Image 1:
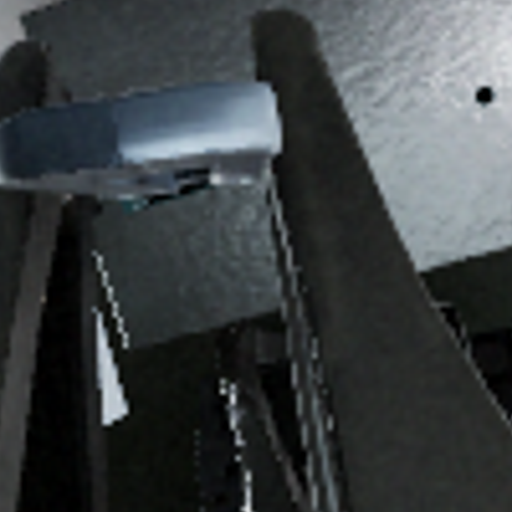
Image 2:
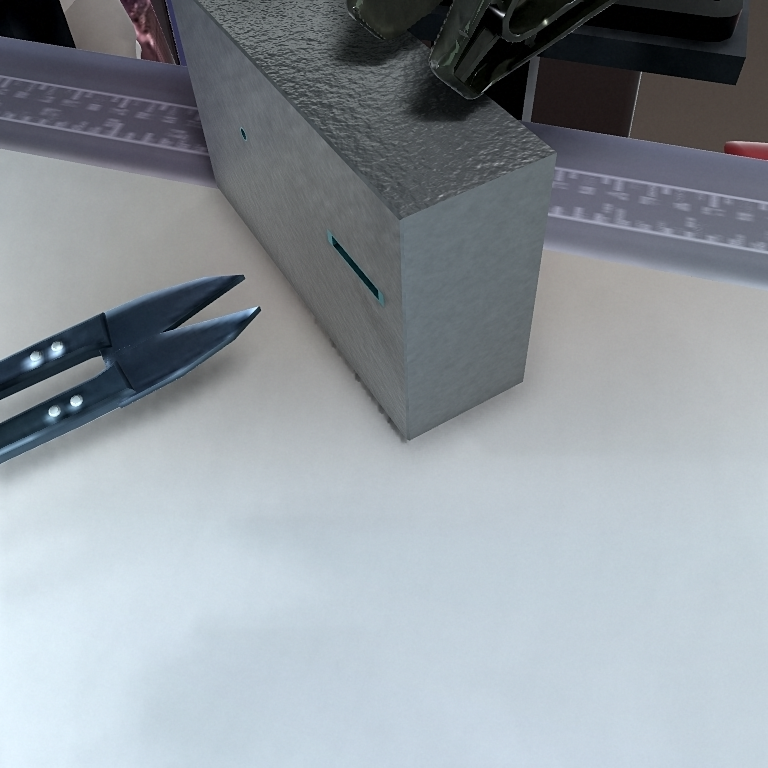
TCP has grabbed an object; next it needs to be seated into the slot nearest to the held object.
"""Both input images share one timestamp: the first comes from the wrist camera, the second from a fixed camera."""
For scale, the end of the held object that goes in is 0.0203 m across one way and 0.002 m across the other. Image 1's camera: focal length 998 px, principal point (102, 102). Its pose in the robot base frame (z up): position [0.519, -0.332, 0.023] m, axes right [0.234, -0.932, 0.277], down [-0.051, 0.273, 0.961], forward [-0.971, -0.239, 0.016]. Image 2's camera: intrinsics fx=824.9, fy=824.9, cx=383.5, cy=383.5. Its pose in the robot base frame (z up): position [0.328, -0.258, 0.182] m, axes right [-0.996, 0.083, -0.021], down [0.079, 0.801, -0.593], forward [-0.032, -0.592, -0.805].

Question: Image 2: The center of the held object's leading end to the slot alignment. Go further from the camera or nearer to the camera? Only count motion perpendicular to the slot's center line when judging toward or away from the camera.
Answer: nearer
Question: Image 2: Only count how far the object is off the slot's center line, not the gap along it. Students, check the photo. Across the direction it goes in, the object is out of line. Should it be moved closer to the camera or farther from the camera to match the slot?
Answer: Closer
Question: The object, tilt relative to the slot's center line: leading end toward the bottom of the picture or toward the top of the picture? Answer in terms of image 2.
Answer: up
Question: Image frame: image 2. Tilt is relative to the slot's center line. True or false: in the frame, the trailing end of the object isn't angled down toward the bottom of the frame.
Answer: False
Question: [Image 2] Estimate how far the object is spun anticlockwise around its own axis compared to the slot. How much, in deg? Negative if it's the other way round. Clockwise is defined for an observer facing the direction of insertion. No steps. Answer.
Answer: -9
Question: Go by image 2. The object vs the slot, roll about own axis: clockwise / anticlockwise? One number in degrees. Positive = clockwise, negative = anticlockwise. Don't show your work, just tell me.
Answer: 9
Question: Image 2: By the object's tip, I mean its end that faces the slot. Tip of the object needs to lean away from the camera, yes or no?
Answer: Yes
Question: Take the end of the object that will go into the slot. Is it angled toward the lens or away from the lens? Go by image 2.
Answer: Toward the lens
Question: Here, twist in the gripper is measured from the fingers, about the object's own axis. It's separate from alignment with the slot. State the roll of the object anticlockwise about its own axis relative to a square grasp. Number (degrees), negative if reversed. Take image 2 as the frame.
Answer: 3
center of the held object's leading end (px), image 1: (205, 178)
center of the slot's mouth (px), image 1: (181, 187)
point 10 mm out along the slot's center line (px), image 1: (175, 195)
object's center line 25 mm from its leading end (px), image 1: (197, 173)
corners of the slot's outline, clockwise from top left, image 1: (129, 195), (230, 164), (234, 179), (134, 209)
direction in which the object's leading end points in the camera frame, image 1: [0.15, 0.10, 0.98]
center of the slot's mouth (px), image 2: (354, 266)
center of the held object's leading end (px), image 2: (252, 292)
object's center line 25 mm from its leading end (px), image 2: (151, 340)
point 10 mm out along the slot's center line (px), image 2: (315, 283)
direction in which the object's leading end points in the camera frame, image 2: [0.89, -0.45, 0.11]
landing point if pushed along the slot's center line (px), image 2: (338, 255)
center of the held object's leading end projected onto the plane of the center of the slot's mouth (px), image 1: (216, 161)
